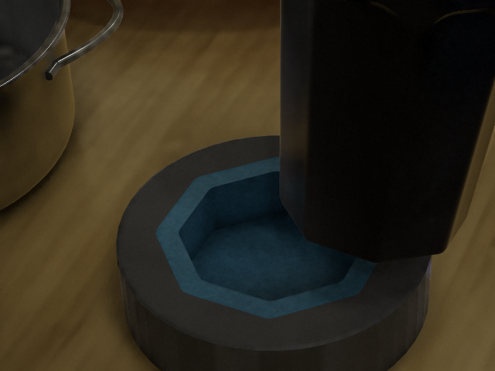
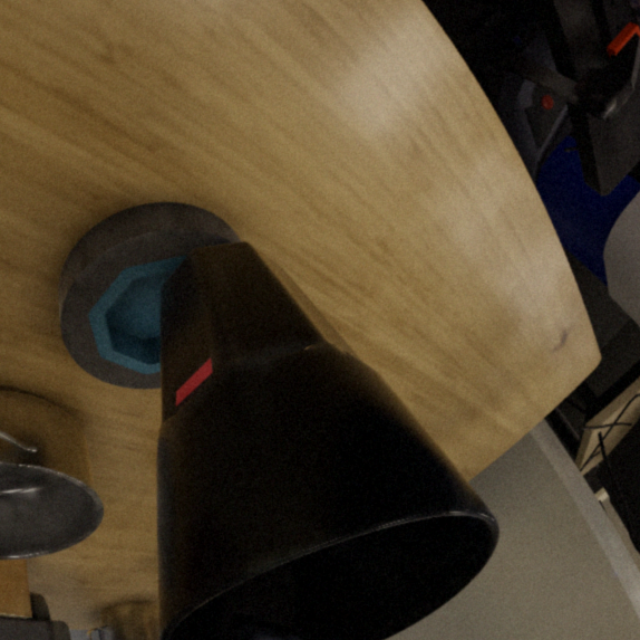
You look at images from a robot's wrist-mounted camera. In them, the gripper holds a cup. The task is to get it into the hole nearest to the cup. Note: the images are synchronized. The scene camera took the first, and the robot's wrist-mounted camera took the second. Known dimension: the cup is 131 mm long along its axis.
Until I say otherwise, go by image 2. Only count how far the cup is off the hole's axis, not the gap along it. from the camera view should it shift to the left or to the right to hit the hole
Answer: to the left
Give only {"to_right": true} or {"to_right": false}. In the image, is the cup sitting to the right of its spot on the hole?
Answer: {"to_right": true}
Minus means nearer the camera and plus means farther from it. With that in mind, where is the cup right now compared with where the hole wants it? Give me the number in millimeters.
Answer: -17.4 mm
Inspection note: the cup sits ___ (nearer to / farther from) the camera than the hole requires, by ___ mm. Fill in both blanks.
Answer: Nearer to, 17.4 mm
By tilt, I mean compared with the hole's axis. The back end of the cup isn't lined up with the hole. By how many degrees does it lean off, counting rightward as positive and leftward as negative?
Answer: -3°
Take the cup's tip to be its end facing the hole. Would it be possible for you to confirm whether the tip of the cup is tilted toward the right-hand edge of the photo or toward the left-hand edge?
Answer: It is tilted toward the right-hand edge.
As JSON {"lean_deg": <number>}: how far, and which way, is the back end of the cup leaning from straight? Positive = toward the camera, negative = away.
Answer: {"lean_deg": 10}
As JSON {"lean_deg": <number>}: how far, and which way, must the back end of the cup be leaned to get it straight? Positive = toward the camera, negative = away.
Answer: {"lean_deg": -10}
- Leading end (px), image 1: (372, 210)
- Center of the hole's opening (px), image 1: (273, 232)
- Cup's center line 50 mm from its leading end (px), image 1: (396, 55)
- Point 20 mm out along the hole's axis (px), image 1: (272, 182)
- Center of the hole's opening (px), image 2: (165, 320)
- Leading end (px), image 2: (223, 299)
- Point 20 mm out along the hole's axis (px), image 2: (175, 350)
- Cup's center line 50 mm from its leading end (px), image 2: (254, 379)
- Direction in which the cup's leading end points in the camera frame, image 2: [-0.15, -0.53, 0.84]
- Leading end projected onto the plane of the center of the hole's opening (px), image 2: (210, 271)
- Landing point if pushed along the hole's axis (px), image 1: (371, 260)
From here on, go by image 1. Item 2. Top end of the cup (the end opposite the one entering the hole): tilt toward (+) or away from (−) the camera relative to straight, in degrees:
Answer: -8°
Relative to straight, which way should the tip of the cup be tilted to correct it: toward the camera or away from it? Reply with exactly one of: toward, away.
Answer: away
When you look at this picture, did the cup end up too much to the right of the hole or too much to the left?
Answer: right
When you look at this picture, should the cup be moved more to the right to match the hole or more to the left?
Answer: left
